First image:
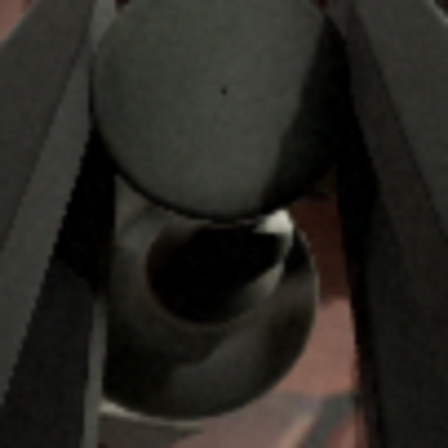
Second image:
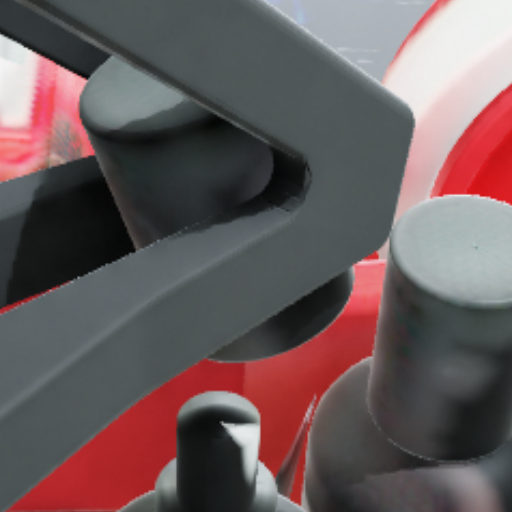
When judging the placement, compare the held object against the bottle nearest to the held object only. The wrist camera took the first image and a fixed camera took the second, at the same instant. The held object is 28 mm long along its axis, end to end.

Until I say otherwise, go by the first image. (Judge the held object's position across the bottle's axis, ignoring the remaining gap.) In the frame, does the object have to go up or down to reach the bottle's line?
It has to go down in the frame.
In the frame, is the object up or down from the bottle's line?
It's up from the line in the frame.
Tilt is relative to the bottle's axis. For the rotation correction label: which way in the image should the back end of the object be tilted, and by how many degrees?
Right, 14°
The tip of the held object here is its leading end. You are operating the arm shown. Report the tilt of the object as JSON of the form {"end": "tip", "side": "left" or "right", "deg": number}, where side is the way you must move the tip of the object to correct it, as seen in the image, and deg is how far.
{"end": "tip", "side": "left", "deg": 14}
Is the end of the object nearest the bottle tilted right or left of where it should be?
right
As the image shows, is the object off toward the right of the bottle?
No
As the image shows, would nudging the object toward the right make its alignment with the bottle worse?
No
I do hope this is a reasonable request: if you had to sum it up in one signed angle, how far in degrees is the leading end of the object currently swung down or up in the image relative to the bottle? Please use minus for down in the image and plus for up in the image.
+13°
